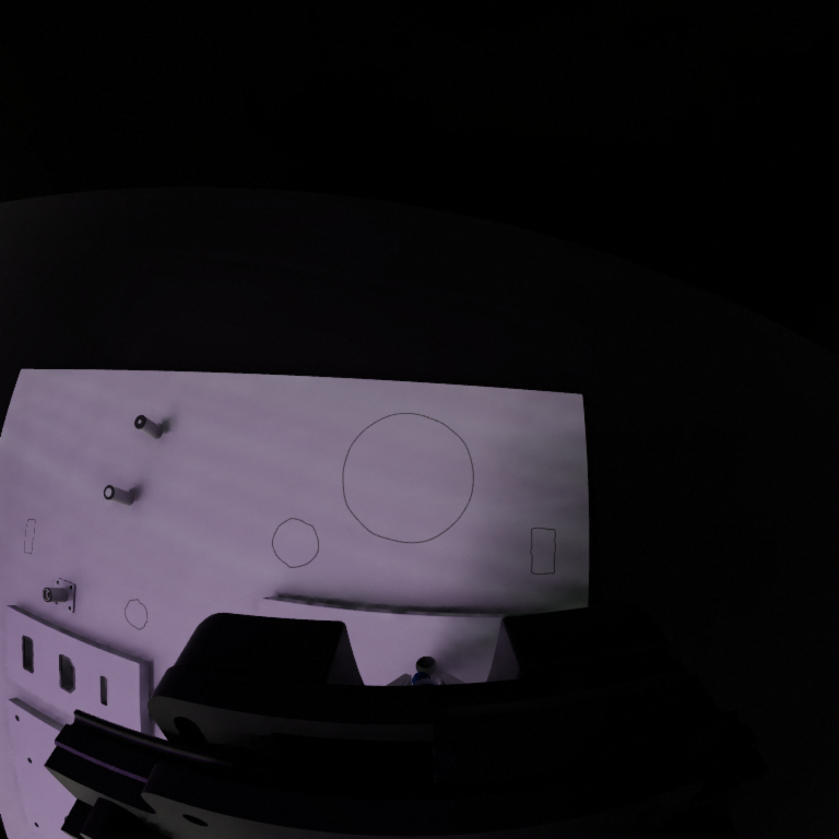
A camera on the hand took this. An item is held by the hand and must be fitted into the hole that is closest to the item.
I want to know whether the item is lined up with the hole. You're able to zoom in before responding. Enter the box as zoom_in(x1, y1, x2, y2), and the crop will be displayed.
zoom_in(360, 610, 470, 720)
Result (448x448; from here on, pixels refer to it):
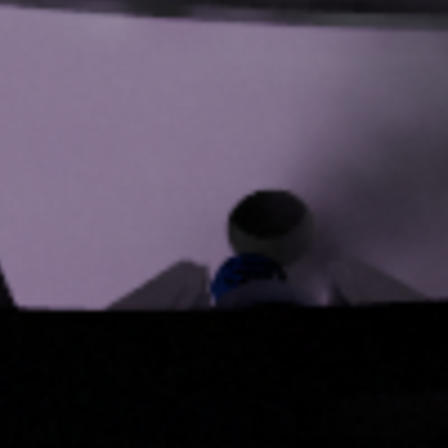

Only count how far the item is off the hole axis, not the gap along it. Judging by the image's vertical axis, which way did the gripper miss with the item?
Down

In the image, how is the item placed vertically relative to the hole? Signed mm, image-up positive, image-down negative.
-5.9 mm

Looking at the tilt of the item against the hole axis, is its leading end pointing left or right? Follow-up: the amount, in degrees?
Left, 3°
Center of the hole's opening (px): (271, 229)
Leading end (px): (249, 286)
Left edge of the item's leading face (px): (210, 286)
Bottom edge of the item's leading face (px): (249, 321)
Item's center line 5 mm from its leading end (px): (253, 298)

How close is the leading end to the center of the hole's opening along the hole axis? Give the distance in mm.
Unclear from nearly end-on: about 0 to 8 mm. A side view would settle it.
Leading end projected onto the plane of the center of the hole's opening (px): (248, 281)
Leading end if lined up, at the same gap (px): (272, 233)
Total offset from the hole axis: 6.4 mm
